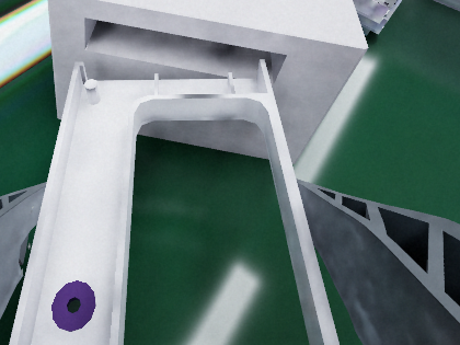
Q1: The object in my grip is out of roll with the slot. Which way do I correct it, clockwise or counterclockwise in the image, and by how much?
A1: Clockwise, by 8°.
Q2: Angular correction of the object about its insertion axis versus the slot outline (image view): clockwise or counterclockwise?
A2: clockwise
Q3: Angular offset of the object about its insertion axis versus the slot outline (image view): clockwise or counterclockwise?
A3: counterclockwise
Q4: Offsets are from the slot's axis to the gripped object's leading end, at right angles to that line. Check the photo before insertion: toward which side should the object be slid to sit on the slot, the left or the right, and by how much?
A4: The right, 3.1 mm
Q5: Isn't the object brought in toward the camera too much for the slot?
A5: No
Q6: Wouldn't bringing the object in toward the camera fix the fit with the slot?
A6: Yes
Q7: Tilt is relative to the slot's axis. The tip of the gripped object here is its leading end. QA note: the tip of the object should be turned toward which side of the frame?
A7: Right
